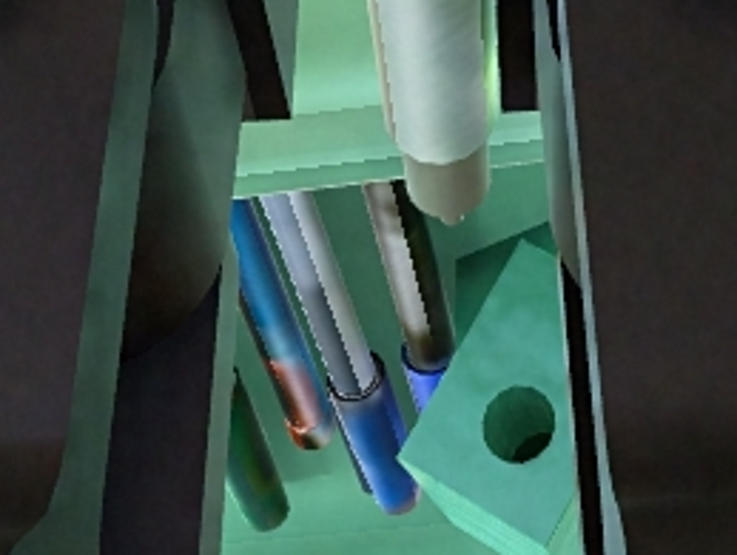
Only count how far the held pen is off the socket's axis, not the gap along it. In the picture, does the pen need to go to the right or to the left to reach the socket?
It needs to go to the left.
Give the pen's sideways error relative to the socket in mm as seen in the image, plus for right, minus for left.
+6 mm
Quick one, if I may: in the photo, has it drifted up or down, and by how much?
Down, 2 mm
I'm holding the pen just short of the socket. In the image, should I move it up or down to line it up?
up
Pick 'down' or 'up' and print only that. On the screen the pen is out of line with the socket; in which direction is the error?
down
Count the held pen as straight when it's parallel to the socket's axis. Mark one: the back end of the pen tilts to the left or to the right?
right
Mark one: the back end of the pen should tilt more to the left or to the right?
left
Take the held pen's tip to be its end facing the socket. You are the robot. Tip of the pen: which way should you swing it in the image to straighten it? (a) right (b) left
a
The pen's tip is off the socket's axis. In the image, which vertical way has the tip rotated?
Down
